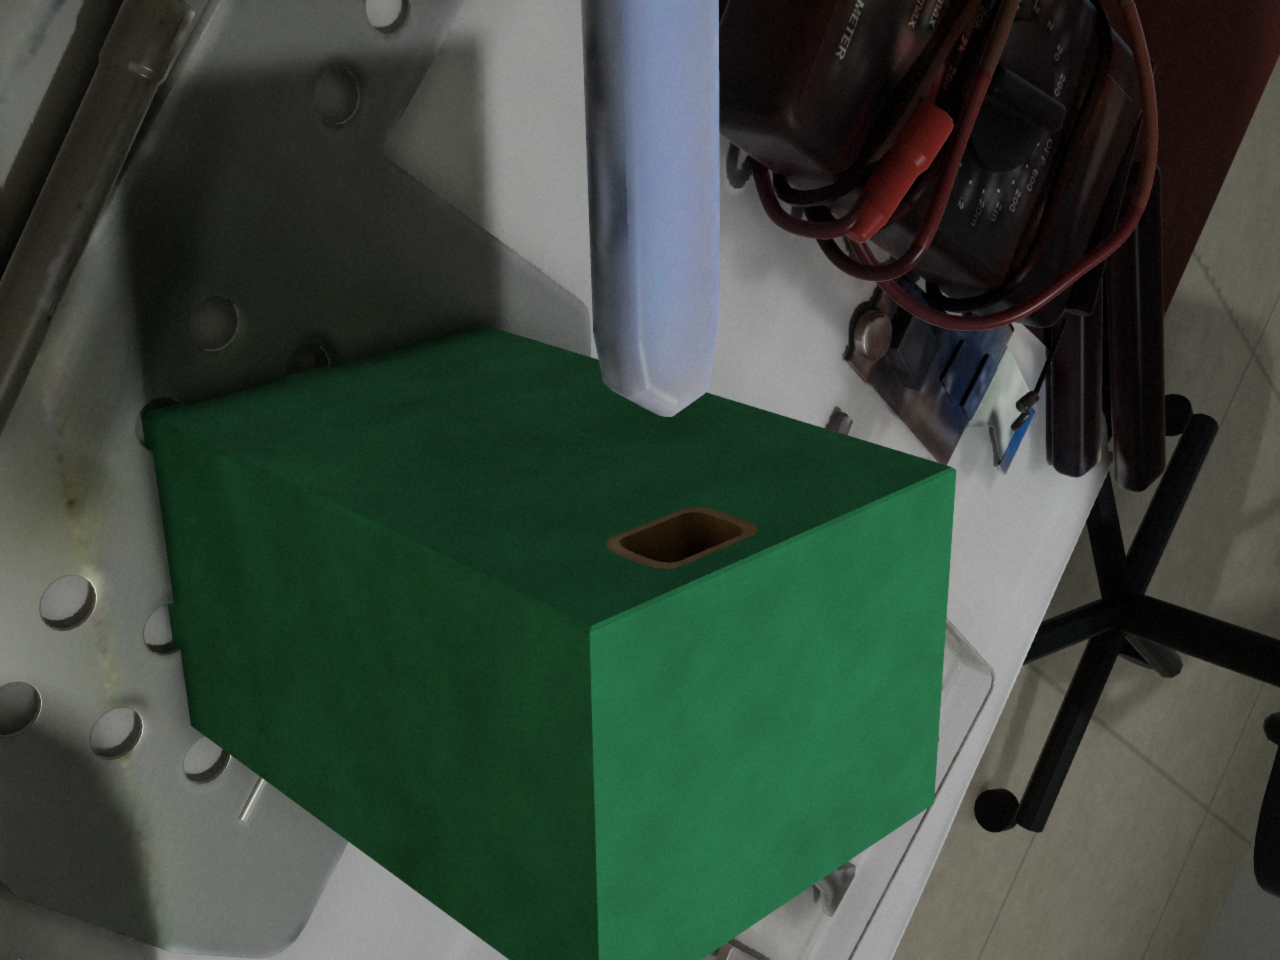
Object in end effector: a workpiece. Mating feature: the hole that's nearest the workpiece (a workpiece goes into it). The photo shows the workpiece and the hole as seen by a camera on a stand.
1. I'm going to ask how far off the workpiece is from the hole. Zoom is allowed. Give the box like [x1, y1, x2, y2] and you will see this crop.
[340, 0, 1110, 770]
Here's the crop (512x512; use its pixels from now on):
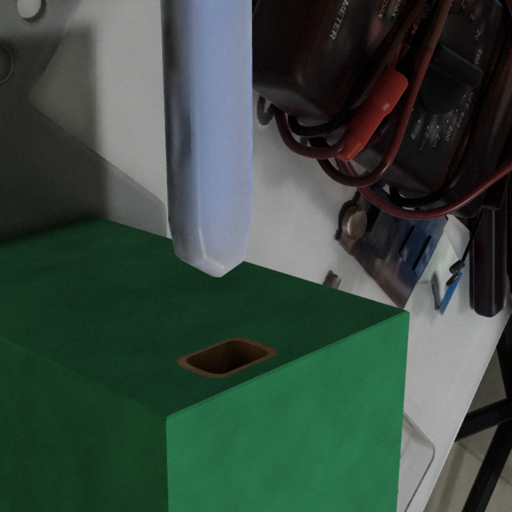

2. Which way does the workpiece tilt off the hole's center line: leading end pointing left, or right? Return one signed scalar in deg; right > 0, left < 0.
+1

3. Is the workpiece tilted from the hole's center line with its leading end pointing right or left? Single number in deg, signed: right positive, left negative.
+1

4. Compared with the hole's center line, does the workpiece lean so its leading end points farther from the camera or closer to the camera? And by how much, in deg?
0 degrees

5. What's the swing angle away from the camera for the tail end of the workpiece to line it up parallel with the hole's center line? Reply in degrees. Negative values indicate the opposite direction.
0

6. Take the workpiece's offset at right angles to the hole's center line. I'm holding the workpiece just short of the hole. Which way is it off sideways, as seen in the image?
Left.

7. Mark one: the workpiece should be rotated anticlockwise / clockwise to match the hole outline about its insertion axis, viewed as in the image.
anticlockwise

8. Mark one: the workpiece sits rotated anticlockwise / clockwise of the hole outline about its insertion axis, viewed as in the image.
clockwise

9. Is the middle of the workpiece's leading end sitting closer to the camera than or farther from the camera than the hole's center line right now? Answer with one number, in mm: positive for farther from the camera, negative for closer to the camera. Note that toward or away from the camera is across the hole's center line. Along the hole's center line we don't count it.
-0.6

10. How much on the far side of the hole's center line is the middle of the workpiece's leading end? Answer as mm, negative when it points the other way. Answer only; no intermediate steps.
-0.6

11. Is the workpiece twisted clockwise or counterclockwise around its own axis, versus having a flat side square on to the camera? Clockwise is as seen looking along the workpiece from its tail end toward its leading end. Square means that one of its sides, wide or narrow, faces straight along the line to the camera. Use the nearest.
Counterclockwise

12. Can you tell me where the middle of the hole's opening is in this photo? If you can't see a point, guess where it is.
[227, 356]

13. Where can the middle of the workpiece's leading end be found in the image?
[214, 273]

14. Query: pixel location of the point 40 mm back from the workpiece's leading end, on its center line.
[208, 33]

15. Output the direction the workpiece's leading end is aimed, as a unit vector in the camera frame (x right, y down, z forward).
[0.03, 0.93, 0.36]

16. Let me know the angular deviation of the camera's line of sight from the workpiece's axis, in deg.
71 degrees

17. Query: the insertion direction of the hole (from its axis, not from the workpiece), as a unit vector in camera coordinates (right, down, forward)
[0.01, 0.93, 0.37]

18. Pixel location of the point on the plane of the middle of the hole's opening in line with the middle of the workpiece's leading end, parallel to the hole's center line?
[214, 358]

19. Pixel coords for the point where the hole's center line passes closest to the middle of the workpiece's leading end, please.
[226, 272]

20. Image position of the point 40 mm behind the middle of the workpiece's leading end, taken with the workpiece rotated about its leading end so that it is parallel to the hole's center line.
[211, 33]
